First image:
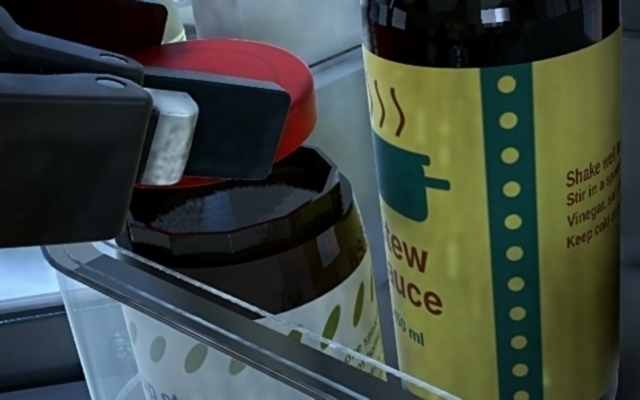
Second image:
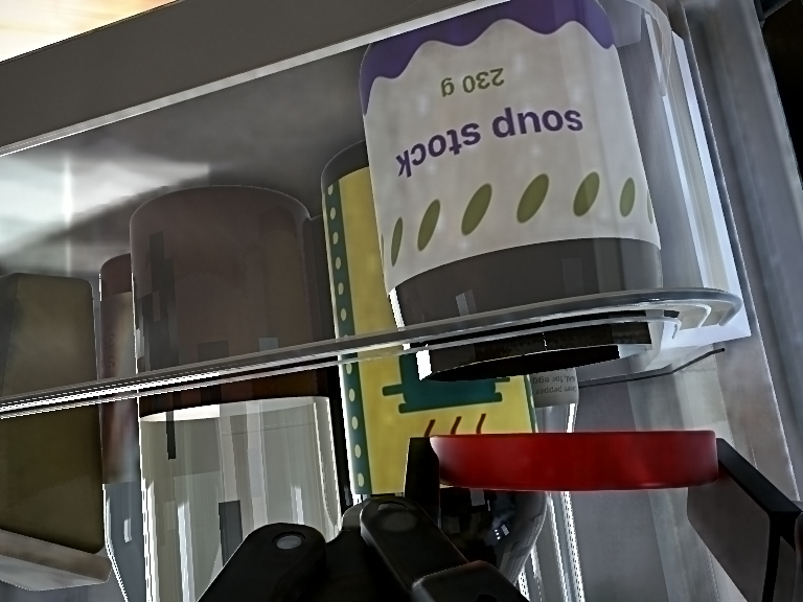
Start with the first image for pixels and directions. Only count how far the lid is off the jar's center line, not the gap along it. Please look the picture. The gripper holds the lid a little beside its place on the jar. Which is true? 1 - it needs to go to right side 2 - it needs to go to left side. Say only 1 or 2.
1

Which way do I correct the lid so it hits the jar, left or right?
right

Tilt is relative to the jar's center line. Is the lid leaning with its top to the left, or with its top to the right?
Top to the right

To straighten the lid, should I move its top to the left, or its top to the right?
Top to the left

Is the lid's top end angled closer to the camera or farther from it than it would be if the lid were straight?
It's angled closer to the camera.

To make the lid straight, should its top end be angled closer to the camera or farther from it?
It should be angled farther from the camera.

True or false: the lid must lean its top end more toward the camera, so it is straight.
False

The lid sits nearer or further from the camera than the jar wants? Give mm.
Further, 2 mm.

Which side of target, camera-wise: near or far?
Far.
